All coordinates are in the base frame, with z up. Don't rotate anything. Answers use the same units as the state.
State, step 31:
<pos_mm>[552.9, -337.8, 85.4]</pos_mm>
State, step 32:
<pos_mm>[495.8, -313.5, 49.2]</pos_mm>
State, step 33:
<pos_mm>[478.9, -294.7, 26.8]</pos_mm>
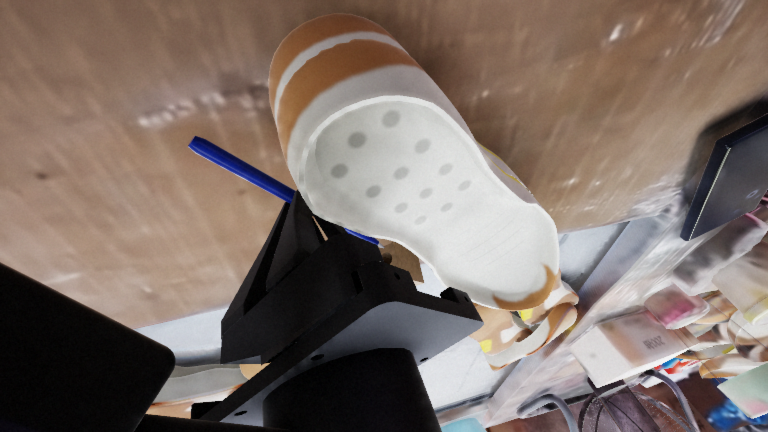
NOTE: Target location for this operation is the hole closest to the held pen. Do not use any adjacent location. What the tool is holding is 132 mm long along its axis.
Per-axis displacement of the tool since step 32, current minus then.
[-16.9, 18.8, -22.4]
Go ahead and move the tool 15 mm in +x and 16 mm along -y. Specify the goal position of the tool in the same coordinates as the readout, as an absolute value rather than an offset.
[493.9, -310.7, 26.8]
